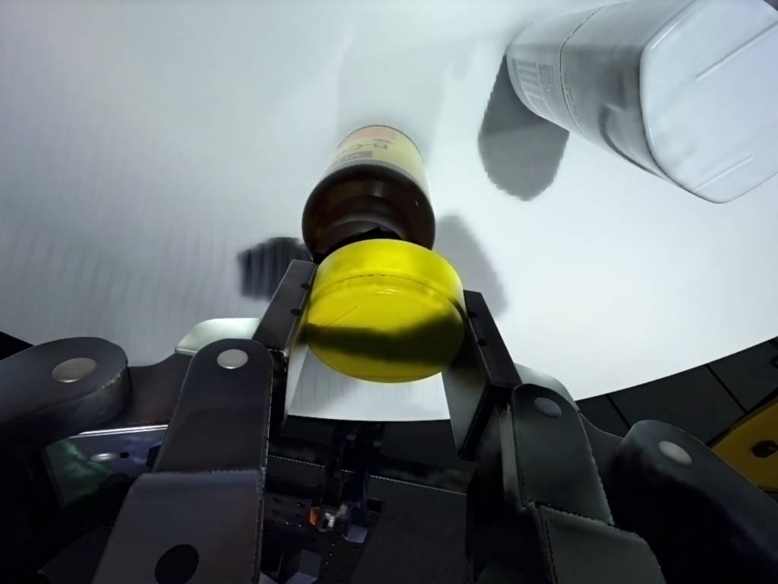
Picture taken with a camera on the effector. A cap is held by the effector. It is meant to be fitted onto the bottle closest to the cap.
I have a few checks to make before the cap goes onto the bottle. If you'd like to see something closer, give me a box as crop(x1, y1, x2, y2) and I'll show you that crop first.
crop(260, 150, 520, 410)
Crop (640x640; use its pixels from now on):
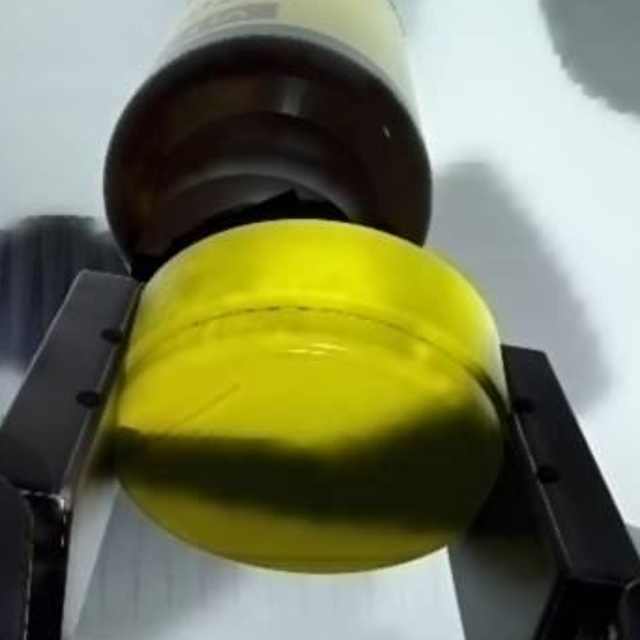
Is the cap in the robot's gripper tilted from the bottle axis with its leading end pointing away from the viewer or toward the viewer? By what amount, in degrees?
toward, 14 deg
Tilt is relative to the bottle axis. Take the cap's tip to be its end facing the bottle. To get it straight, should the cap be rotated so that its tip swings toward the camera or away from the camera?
Away from the camera
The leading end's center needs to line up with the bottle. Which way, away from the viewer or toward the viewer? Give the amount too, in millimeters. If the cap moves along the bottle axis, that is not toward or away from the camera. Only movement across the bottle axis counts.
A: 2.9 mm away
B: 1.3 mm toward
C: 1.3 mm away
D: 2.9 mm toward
A
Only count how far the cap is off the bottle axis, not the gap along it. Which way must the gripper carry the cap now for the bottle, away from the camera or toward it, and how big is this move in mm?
Away from the camera, 2.9 mm.
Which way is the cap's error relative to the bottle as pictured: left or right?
Right
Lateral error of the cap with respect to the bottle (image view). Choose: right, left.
Right
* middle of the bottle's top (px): [254, 290]
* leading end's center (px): [313, 363]
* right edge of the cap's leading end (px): [495, 385]
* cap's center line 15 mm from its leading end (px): [302, 478]
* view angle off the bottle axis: 30 deg
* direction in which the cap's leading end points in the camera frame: [0.07, -0.73, 0.68]
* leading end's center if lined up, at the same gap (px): [239, 377]
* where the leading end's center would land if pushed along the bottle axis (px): [317, 277]
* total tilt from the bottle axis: 14 deg
